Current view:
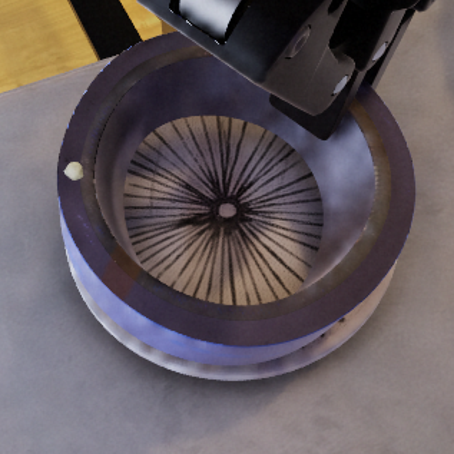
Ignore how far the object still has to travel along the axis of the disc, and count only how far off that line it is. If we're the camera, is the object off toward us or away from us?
toward us
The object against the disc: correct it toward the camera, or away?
away
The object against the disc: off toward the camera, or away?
toward the camera
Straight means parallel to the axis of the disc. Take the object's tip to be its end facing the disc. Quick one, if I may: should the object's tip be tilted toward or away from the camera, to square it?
Toward
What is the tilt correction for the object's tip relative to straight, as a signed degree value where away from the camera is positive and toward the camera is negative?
-7°
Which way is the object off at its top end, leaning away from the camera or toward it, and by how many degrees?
Toward the camera, 7°
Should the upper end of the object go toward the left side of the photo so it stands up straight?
Yes
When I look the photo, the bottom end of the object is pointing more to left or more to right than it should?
left
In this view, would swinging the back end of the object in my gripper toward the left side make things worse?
No
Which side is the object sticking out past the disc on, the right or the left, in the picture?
left
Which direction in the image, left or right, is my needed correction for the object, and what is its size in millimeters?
Right, 2.4 mm
